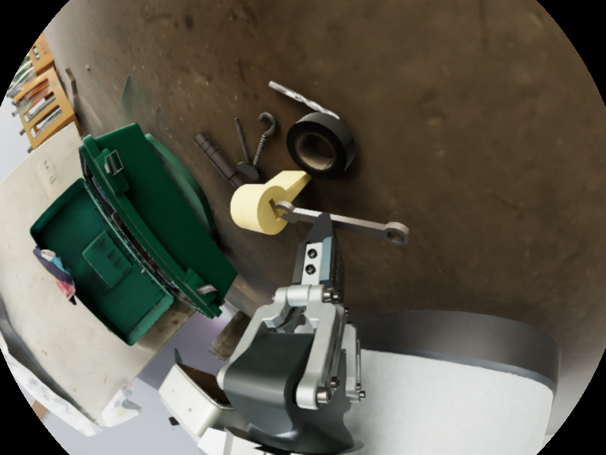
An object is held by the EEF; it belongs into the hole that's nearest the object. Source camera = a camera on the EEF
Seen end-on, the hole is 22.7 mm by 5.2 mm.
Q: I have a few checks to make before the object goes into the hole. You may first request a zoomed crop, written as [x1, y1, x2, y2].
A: [260, 150, 380, 270]
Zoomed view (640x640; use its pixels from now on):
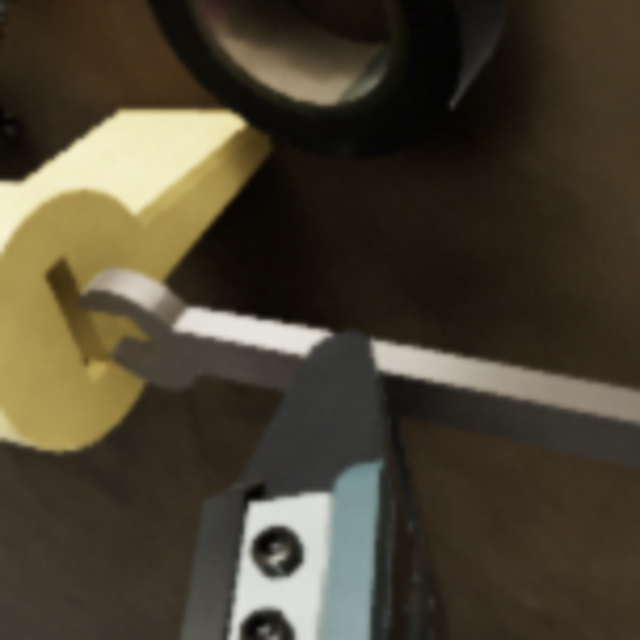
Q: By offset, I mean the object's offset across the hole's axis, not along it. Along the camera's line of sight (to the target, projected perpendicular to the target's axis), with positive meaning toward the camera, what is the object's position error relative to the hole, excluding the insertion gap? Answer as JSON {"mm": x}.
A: {"mm": 2.1}
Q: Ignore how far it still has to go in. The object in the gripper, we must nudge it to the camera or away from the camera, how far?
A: Away from the camera, 2.1 mm.
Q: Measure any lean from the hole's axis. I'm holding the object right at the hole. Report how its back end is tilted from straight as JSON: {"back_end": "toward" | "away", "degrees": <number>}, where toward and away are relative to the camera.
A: {"back_end": "toward", "degrees": 2.7}
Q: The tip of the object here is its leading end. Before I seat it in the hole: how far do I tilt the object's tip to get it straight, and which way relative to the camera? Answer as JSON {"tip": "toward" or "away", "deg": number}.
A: {"tip": "toward", "deg": 2.7}
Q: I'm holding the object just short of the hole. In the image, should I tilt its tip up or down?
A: Down
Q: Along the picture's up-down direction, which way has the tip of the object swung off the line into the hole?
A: Upward
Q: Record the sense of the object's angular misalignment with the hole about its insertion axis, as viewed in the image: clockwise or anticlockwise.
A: anticlockwise
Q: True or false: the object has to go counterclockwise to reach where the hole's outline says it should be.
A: False.
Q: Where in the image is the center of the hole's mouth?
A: [79, 320]
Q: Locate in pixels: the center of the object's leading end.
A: [100, 322]
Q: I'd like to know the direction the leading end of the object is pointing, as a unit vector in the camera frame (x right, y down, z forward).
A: [-0.77, -0.18, 0.61]
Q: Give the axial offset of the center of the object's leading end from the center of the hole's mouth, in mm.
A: 6.6
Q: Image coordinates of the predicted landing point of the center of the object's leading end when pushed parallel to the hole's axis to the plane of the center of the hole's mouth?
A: [70, 317]
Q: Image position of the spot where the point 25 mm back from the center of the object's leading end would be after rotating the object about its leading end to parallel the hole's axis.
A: [227, 341]
